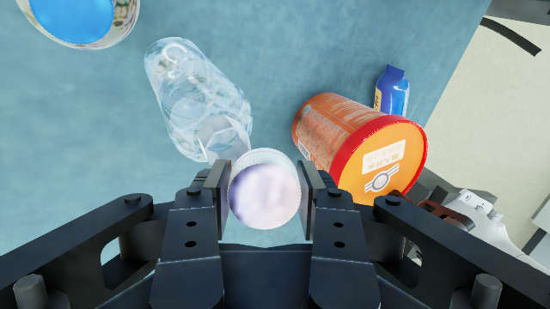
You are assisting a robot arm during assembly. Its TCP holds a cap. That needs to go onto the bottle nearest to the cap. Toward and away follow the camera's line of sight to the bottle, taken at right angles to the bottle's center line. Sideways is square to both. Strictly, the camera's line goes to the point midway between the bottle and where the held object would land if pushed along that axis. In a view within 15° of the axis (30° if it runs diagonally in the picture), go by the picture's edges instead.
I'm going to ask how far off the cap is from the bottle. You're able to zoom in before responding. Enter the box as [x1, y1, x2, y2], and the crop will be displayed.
[160, 80, 310, 230]
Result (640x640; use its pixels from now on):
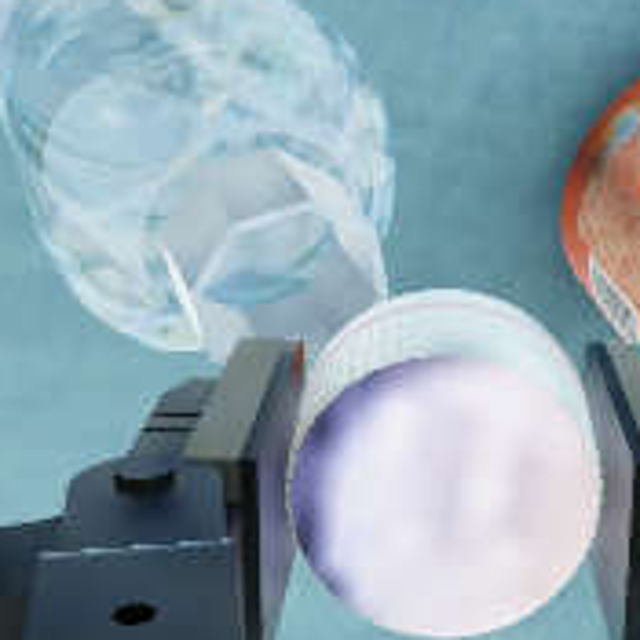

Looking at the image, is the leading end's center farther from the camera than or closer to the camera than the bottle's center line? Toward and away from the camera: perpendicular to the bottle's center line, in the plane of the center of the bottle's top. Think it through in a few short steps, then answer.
Leading end at (444, 426), bottle at (293, 294)
Gap along the axis ≈ 33.2 mm
Pushed straight on, it lands at (345, 288)
Its miss has a component of 24.2 px farther from the camera
Scale that way ≈ 6.35 px/mm
Offset = 24.2 / 6.35 = 3.8 mm
So: Farther

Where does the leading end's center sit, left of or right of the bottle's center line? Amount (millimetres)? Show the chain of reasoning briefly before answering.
Leading end at (444, 426), bottle at (293, 294)
Gap along the axis ≈ 33.2 mm
Pushed straight on, it lands at (345, 288)
Its miss has a component of 46.2 px right
Scale that way ≈ 7.72 px/mm
Offset = 46.2 / 7.72 = 6.0 mm
So: 6.0 mm right

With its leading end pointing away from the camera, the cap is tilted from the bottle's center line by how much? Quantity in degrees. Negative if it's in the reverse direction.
24

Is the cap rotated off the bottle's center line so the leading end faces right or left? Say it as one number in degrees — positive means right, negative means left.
13

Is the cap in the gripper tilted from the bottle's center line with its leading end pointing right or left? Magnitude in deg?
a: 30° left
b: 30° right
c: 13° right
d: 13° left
c

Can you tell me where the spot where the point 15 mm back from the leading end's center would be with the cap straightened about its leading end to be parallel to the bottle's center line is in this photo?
(501, 505)
